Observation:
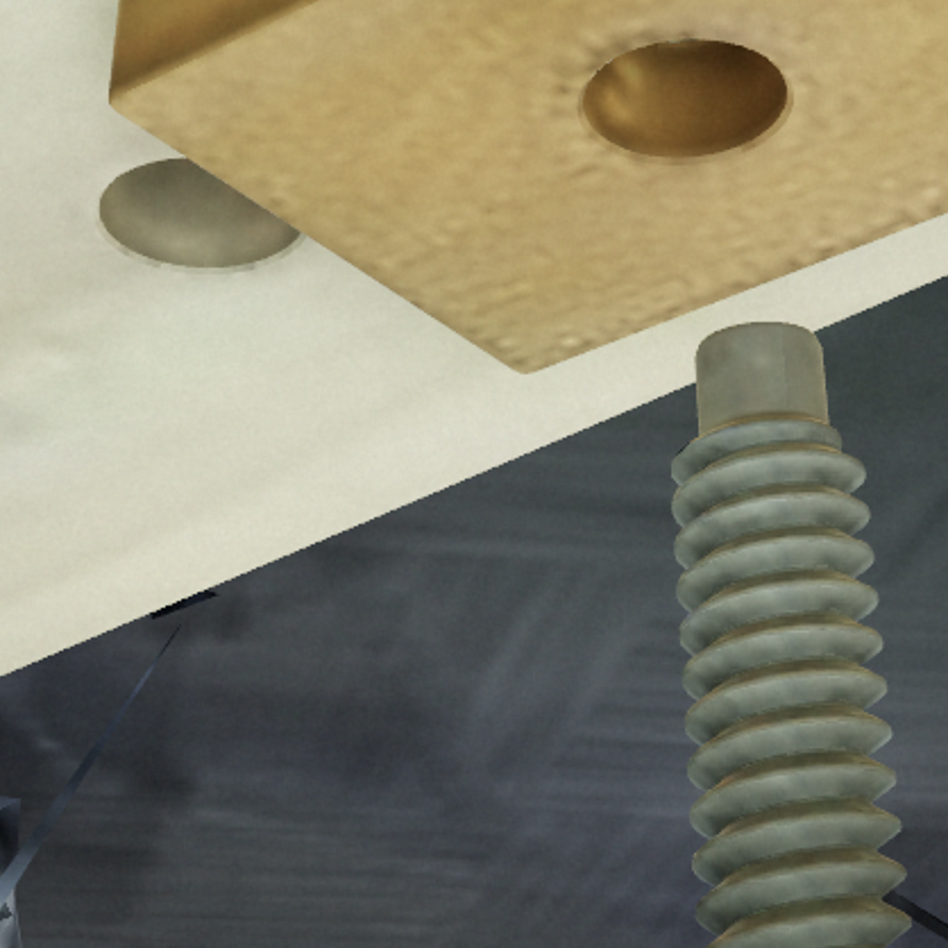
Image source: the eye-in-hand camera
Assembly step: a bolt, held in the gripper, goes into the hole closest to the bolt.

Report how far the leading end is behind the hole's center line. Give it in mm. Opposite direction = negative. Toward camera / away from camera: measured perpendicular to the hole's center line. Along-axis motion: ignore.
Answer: 6
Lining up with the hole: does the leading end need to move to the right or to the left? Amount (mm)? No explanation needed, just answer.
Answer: 3 mm left
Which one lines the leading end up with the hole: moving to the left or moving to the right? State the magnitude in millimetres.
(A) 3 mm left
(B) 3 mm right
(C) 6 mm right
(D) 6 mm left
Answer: A
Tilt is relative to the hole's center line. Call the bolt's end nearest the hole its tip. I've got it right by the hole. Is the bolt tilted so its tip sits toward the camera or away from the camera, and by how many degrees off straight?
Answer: Tip toward the camera, 5.9°
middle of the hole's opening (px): [685, 104]
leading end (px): [757, 343]
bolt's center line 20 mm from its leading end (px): [784, 685]
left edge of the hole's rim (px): [582, 112]
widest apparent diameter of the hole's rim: 205 px
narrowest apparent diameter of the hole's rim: 118 px
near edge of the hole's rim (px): [680, 42]
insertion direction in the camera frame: [-0.07, -0.79, 0.61]
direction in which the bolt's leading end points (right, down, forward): [-0.07, -0.85, 0.53]
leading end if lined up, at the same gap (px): [699, 295]
